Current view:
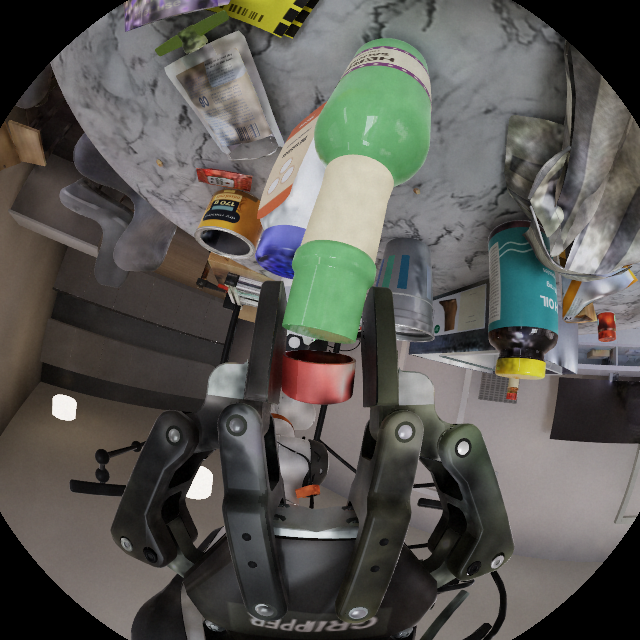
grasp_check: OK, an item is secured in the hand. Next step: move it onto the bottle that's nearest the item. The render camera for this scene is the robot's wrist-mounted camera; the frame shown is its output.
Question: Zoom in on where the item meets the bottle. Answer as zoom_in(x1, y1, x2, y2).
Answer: zoom_in(240, 280, 360, 400)
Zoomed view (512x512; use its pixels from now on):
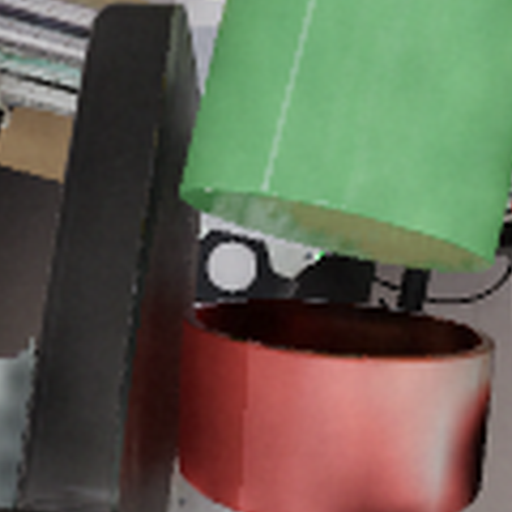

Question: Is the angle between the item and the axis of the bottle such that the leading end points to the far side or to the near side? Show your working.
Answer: If it were straight, the item would be seen about 87° from end-on
It's seen about 100° from end-on
Its rear end leans 100 - 87 = 13° to the far side, so its leading end points to the near side
Final answer: Near side

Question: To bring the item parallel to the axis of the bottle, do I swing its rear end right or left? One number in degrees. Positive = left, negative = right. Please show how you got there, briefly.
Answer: Leading end at (339, 325)
10 mm back along its center line: (328, 448)
If it were straight, that would be at (312, 450)
The difference has a component of 15.8 px right
At about 12.77 px/mm, that's 15.8 / 12.77 = 1.2 mm
Its rear end leans asin(1.2 / 10) = 7° that way, so its leading end points left
Final answer: 7

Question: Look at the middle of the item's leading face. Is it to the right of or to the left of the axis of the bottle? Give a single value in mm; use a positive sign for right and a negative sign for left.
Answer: 1.8

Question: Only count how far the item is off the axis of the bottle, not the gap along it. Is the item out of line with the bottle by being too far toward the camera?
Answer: No

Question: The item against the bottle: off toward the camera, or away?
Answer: away

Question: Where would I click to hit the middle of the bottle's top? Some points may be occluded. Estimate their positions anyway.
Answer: (334, 235)

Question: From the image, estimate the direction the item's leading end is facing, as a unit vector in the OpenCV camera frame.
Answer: [0.09, -1.00, -0.04]

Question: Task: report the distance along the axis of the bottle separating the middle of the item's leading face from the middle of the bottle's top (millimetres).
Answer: 5.0 mm

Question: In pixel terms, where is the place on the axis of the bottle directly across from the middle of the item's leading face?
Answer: (317, 309)

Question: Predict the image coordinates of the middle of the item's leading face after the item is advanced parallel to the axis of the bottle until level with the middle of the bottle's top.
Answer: (353, 263)
